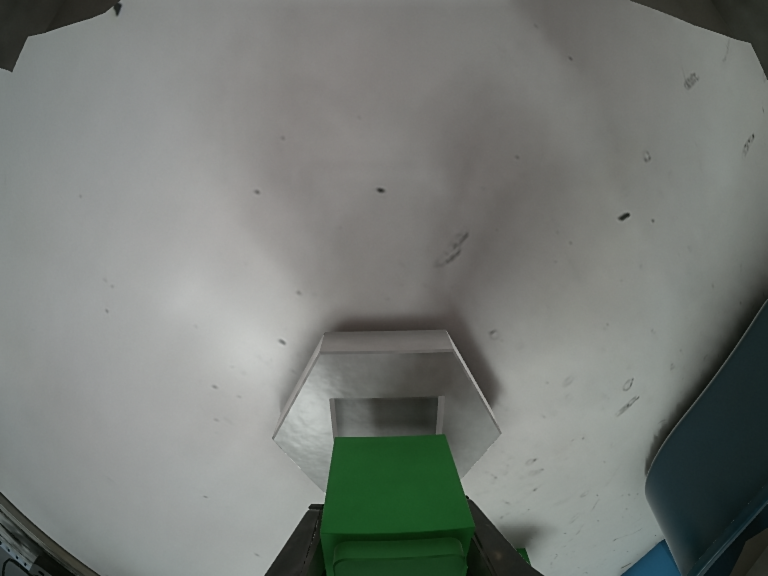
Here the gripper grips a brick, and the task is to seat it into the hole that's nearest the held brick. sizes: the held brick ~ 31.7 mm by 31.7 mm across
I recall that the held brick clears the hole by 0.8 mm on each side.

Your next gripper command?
Tilt the brick's back end 7° farther from the camera, pivoting on its leading end. Shift the brick 8.4 mm closer to the camera. Then slide it straight in.

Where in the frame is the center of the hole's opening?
[387, 441]

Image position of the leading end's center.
[390, 478]

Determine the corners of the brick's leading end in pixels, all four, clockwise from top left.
[334, 436], [445, 433], [439, 512], [341, 515]

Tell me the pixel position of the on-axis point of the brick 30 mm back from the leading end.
[395, 551]

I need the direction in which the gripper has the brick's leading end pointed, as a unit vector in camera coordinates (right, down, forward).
[-0.03, -0.18, 0.98]

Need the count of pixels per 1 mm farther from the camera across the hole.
2.4

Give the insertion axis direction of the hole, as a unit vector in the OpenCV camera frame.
[-0.02, -0.31, 0.95]

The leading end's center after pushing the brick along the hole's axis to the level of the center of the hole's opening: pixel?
[389, 461]

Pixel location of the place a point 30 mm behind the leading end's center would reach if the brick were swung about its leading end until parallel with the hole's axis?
[394, 560]

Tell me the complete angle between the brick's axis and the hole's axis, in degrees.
7°
